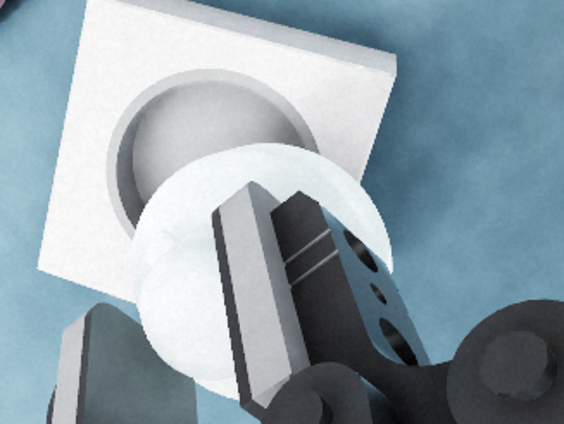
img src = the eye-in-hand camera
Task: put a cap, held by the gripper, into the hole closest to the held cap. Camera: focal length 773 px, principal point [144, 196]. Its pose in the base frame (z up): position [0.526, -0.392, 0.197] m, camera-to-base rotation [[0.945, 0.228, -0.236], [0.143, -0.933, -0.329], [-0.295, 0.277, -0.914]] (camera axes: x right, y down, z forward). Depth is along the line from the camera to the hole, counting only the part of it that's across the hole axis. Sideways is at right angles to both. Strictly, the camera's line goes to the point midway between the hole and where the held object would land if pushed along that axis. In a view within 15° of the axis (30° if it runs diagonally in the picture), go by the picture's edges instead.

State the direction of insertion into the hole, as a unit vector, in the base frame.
[0.00, 0.00, -1.00]
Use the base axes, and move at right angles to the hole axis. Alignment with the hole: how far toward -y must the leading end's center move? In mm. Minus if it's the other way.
-2.4
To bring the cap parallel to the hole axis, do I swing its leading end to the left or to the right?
left
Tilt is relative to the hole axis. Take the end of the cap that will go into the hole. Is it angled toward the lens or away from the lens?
Away from the lens
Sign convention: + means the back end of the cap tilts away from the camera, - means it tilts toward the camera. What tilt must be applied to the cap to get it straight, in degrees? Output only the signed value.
+3
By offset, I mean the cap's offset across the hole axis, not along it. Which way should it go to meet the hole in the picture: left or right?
Left
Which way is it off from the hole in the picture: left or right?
Right
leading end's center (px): [270, 260]
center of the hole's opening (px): [210, 179]
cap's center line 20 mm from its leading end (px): [234, 288]
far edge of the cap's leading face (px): [211, 348]
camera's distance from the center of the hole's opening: 17.0 cm
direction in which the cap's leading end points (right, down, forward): [0.42, -0.14, 0.90]
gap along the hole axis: 31.0 mm
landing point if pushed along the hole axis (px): [291, 209]
